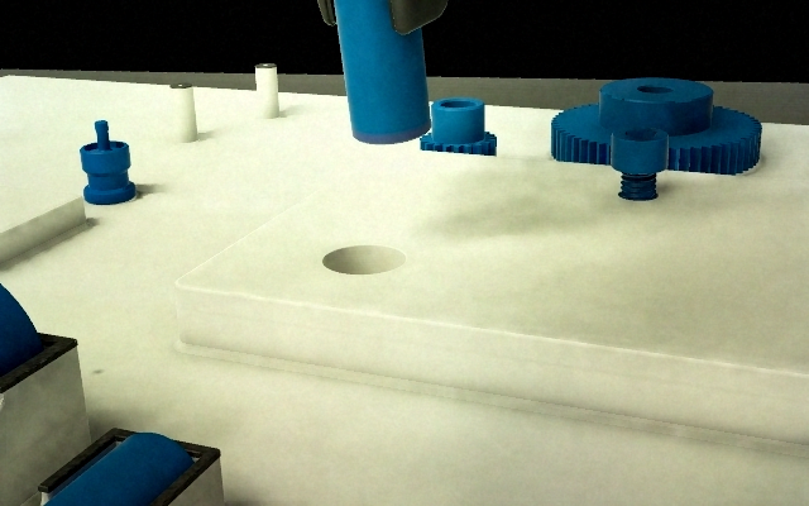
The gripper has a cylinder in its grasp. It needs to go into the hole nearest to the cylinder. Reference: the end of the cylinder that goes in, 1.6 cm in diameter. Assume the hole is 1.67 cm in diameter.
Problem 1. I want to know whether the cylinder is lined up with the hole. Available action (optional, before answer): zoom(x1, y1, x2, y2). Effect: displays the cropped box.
zoom(140, 0, 600, 460)
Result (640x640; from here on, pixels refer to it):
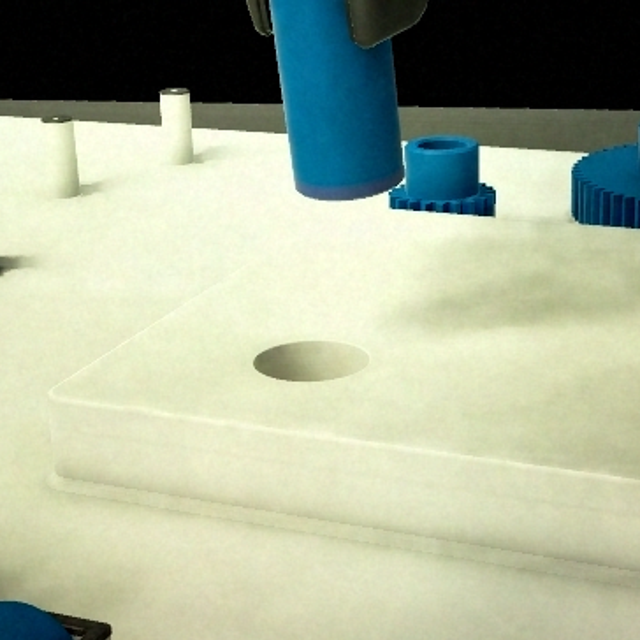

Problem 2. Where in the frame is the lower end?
(350,183)

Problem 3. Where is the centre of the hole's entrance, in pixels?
(311,359)

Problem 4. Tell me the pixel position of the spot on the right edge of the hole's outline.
(370,357)

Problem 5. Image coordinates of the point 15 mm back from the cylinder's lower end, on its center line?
(338,81)

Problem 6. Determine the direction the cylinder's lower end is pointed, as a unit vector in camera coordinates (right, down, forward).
[0.11, 0.90, 0.42]

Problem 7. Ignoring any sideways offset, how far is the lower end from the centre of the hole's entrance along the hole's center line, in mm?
24.3 mm

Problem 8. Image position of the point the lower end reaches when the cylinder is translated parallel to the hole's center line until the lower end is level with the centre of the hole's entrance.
(355,341)

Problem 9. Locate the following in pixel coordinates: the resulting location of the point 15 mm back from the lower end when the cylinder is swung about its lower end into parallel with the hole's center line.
(346,79)

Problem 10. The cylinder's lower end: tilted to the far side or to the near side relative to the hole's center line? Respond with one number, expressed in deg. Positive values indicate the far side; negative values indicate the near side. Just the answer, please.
4

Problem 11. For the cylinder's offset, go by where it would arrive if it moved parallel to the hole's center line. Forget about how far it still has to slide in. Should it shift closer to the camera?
Yes

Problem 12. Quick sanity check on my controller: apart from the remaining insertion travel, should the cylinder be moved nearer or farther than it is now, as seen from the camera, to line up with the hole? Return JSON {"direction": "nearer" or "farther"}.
{"direction": "nearer"}

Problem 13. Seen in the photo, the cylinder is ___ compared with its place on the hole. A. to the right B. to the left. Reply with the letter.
A

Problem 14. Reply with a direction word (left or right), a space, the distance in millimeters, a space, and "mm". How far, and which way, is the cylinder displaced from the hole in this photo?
right 6.5 mm
